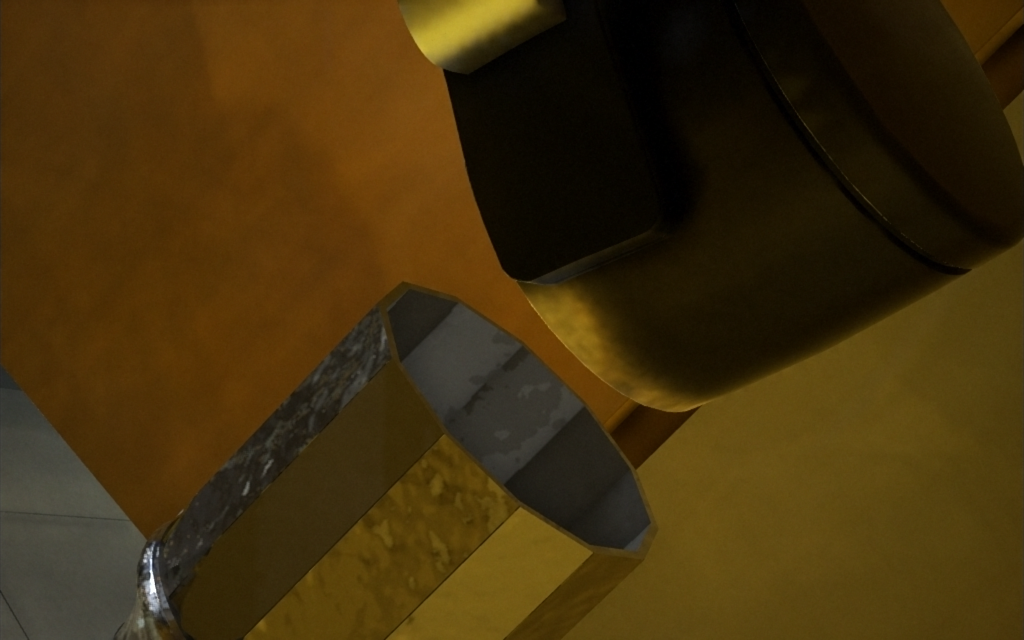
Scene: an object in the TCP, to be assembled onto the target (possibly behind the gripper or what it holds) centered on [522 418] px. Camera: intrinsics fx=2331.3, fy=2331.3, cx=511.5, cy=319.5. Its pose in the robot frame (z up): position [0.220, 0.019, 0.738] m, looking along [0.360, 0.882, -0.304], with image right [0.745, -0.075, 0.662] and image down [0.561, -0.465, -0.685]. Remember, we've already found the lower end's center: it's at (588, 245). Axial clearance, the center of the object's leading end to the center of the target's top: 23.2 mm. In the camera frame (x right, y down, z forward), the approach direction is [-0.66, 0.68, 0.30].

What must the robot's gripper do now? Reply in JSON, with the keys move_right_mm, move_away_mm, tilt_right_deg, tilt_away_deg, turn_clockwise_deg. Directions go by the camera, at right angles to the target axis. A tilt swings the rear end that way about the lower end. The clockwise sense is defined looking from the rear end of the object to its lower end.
{"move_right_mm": 9.8, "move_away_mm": -1.4, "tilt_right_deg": -12, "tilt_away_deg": 9, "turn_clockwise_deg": 0}

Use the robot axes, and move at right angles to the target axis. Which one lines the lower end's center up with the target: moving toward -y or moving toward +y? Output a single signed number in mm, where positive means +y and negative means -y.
-5

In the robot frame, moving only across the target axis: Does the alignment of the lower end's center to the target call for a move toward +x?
Yes

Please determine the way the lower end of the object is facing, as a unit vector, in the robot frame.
[-0.12, 0.22, -0.97]

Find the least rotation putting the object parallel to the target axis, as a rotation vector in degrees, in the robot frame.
[-13, -7, 0]
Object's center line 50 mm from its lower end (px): (900, 39)
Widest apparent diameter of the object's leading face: 387 px
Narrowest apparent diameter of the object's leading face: 158 px
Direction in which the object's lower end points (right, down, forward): [-0.75, 0.49, 0.45]
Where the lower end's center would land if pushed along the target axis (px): (472, 364)
